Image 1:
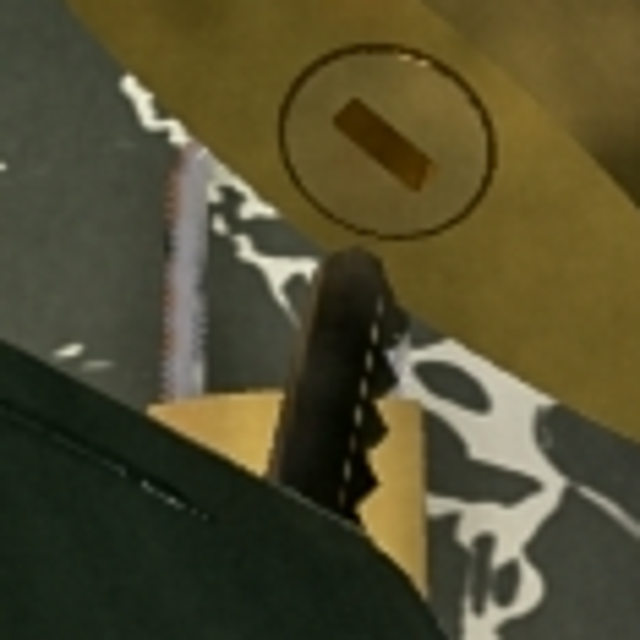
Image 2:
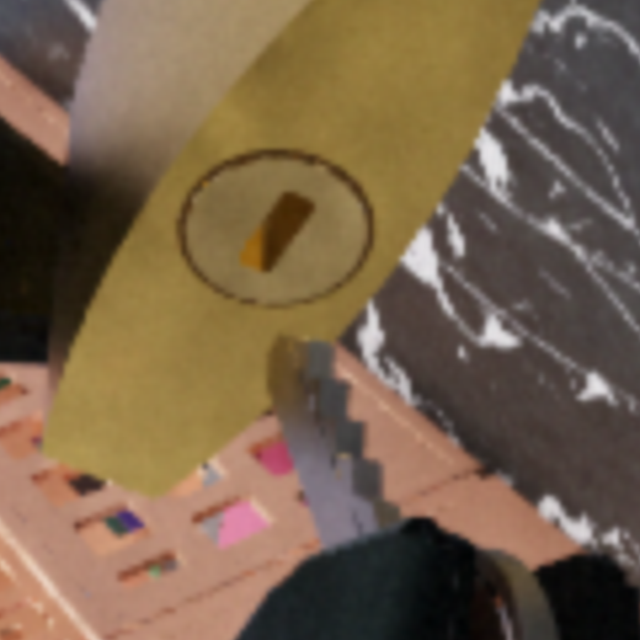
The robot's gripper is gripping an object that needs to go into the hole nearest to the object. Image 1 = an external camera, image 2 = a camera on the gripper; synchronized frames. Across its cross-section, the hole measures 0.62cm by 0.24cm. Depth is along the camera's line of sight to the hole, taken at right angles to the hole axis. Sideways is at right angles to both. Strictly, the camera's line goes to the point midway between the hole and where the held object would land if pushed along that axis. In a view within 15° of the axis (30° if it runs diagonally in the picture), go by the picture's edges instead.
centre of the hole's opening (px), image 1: (386, 145)
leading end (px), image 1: (357, 257)
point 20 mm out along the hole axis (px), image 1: (316, 341)
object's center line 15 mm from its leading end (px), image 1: (313, 472)
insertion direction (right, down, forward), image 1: [0.03, -0.58, 0.82]
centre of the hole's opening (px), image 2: (276, 232)
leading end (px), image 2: (285, 346)
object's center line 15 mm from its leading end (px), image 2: (348, 511)
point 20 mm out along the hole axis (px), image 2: (282, 456)
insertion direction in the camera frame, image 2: [-0.02, -0.63, 0.77]
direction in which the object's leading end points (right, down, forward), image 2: [-0.22, -0.56, 0.80]
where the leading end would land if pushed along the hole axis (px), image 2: (281, 226)
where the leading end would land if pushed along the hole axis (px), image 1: (393, 152)

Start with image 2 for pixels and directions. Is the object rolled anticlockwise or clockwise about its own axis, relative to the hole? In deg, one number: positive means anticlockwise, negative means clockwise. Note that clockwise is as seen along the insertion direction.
+10

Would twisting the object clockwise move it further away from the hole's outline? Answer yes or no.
No

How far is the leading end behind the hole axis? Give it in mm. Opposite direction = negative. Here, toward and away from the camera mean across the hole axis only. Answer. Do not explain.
-0.5

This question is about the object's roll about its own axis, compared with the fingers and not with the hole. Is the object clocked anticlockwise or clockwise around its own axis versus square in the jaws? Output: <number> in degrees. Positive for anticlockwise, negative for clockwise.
+12

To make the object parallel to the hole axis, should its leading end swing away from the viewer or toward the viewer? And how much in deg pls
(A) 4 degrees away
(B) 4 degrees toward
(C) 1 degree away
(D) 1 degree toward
B

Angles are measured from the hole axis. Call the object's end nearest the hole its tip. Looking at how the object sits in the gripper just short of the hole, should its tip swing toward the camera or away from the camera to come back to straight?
Its tip should swing 4° toward the camera.

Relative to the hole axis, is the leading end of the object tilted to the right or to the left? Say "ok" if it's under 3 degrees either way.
left

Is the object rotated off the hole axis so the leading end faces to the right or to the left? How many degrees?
left, 12 degrees

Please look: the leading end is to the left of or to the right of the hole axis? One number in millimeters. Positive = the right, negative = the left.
+0.3

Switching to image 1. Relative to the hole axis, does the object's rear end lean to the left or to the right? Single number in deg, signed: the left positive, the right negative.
-5

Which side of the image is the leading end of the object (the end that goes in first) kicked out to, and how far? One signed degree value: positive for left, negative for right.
5°
